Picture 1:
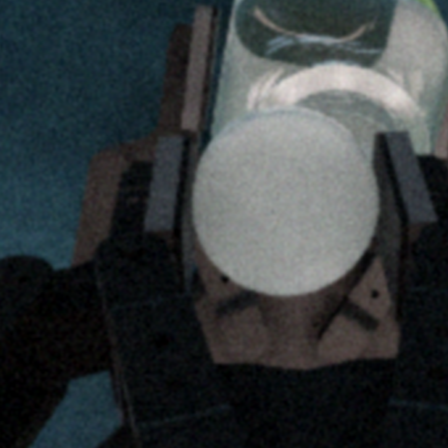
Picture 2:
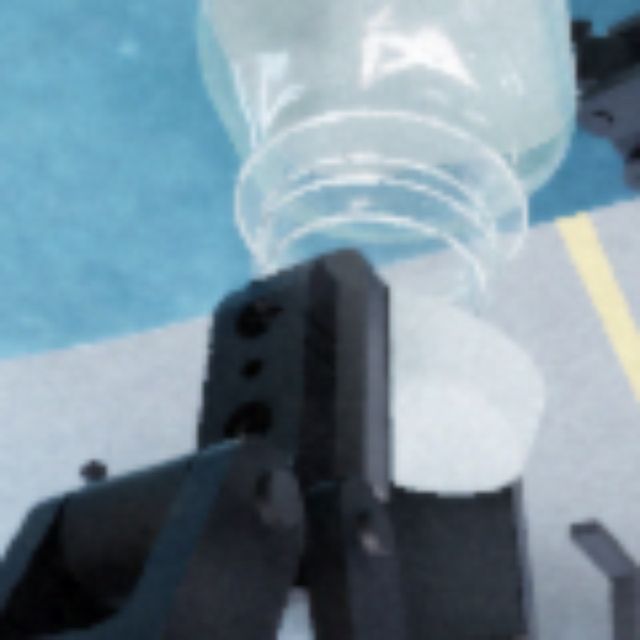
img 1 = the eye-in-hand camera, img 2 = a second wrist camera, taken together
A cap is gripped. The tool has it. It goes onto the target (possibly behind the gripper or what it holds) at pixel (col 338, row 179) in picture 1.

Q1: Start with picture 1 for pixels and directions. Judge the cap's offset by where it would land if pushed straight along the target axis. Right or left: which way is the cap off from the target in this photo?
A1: It's off to the left.

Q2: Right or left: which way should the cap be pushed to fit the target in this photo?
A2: It should be pushed to the right.

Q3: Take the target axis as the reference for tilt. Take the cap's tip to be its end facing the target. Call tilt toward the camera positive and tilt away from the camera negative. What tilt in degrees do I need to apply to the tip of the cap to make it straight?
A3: +15°

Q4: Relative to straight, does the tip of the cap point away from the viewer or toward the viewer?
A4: away

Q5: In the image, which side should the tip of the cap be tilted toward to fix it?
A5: Right

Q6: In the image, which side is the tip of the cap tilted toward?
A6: Left
